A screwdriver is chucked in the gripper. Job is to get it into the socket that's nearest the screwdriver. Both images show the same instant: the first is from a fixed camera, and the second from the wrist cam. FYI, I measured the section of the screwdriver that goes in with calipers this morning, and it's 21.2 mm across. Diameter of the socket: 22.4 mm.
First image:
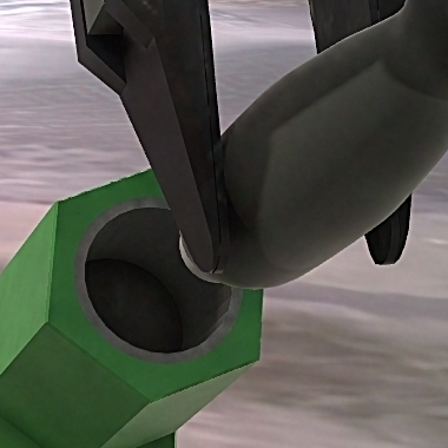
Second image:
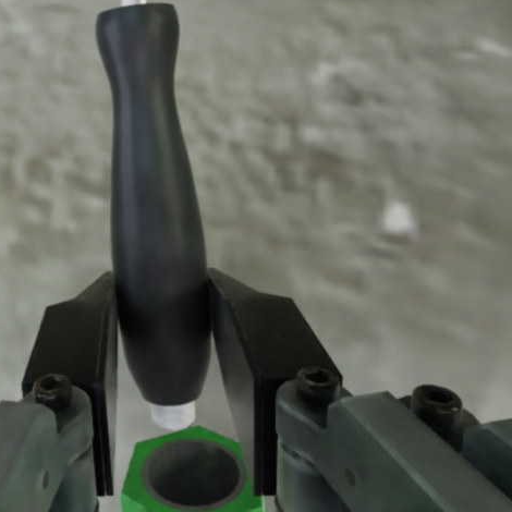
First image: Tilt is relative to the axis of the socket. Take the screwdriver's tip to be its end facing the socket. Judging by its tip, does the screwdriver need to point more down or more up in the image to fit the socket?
down

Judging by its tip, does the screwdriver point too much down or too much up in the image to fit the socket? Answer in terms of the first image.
up

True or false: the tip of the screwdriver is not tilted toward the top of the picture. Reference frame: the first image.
False

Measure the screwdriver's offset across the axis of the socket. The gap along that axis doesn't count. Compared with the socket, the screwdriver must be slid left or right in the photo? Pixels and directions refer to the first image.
Left

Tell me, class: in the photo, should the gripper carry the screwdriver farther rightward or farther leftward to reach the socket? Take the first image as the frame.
It should carry it farther leftward.

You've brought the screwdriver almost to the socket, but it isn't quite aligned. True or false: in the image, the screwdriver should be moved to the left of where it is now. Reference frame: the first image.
True
